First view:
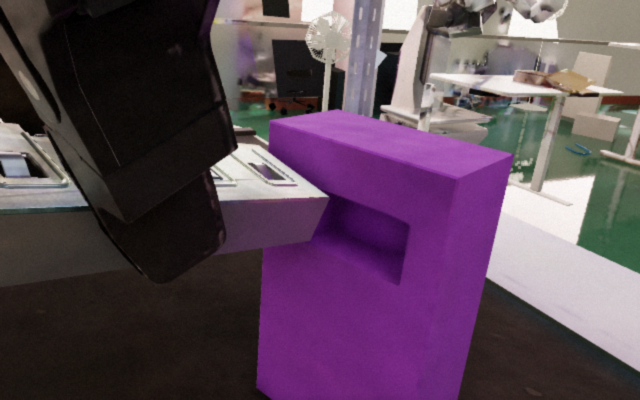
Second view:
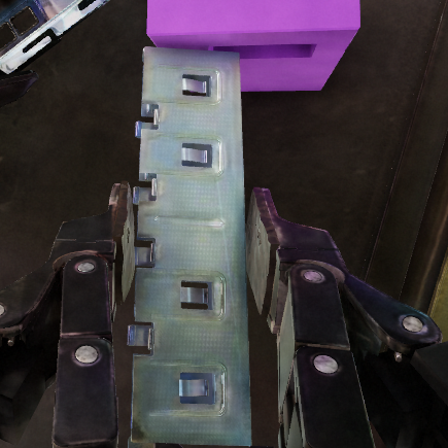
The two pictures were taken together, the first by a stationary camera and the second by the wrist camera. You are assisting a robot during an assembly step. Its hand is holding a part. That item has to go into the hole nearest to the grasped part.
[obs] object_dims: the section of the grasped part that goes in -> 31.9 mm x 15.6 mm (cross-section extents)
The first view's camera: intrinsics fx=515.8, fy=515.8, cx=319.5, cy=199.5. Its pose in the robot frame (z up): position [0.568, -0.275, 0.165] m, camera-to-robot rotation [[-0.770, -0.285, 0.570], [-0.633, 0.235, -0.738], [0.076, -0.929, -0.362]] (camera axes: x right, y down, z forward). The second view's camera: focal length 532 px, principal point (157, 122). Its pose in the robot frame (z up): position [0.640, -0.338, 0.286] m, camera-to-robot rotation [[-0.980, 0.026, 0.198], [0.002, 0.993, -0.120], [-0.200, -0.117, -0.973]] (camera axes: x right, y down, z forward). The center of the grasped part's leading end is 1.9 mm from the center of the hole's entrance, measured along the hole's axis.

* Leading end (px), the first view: (285, 191)
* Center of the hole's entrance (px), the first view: (351, 232)
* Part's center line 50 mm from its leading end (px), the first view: (136, 196)
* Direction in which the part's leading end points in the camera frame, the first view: [0.60, -0.04, 0.80]
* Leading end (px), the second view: (189, 55)
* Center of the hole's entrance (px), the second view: (261, 52)
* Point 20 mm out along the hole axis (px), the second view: (261, 110)
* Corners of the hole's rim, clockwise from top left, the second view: (207, 46), (317, 43), (311, 57), (212, 59)
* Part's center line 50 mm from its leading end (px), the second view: (185, 201)
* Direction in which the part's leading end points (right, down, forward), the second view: [0.04, -0.95, 0.32]
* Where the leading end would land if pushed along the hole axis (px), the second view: (189, 50)
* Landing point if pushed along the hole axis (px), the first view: (290, 190)
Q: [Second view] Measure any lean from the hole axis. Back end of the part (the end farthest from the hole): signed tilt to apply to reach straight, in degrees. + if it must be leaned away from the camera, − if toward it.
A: 12°
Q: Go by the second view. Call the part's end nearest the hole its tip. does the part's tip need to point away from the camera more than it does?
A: no
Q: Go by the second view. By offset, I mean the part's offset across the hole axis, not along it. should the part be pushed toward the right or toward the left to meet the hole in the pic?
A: toward the right
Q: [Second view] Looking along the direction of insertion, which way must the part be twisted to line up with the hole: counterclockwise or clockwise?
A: counterclockwise
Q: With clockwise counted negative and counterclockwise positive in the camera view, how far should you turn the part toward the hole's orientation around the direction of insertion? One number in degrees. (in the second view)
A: +14°
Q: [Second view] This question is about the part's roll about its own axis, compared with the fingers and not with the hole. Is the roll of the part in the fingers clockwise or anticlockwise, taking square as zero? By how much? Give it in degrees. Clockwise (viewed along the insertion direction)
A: Clockwise, 4°
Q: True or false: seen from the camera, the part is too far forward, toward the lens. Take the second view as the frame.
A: True
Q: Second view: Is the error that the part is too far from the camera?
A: No
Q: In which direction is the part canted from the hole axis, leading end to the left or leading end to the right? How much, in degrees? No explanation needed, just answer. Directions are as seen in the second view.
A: 0°
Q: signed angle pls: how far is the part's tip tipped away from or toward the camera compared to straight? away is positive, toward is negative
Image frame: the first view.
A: +8°
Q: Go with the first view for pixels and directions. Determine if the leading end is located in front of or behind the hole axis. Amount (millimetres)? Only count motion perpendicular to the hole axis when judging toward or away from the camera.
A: Behind, 17 mm
